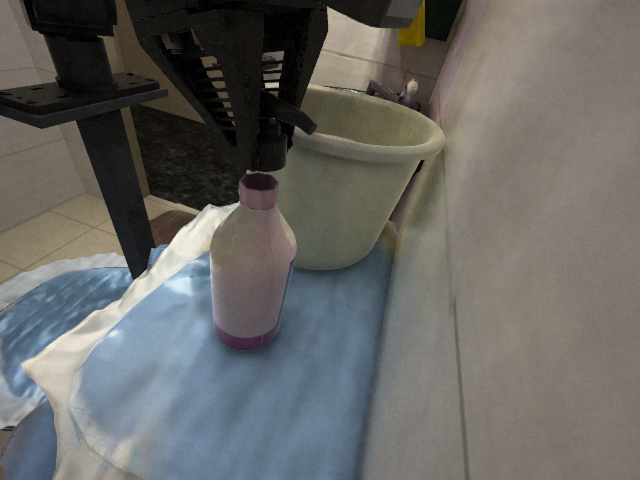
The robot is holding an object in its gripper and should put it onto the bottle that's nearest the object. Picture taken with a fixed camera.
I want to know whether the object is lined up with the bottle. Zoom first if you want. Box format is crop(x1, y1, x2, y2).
crop(200, 70, 350, 220)
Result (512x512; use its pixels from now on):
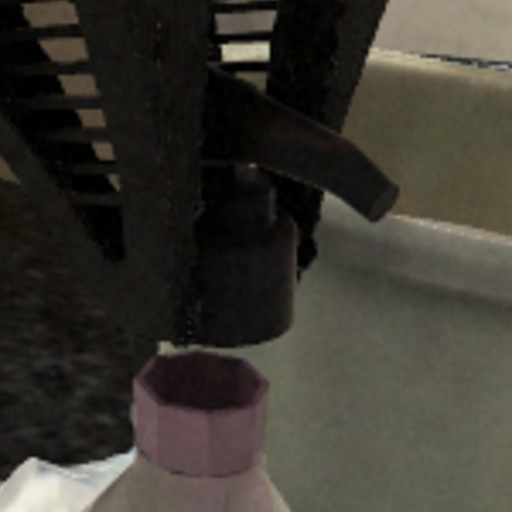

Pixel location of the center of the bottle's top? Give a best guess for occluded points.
(203, 380)

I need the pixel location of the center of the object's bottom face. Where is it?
(213, 310)

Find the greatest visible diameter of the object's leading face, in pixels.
165 px

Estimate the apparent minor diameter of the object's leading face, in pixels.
73 px

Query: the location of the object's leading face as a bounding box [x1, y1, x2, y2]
[129, 275, 294, 349]

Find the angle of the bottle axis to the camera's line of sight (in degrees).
61°

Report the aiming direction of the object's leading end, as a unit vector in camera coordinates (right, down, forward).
[-0.13, 0.75, 0.65]

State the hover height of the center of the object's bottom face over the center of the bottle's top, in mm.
11 mm

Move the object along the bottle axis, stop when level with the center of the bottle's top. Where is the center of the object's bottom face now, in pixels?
(210, 363)

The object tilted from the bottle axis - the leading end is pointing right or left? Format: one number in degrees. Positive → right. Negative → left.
2

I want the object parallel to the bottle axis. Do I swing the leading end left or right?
Left

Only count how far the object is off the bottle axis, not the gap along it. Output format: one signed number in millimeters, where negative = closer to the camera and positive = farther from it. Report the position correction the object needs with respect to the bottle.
-7

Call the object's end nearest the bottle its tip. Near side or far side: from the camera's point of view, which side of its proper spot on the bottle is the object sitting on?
Far side
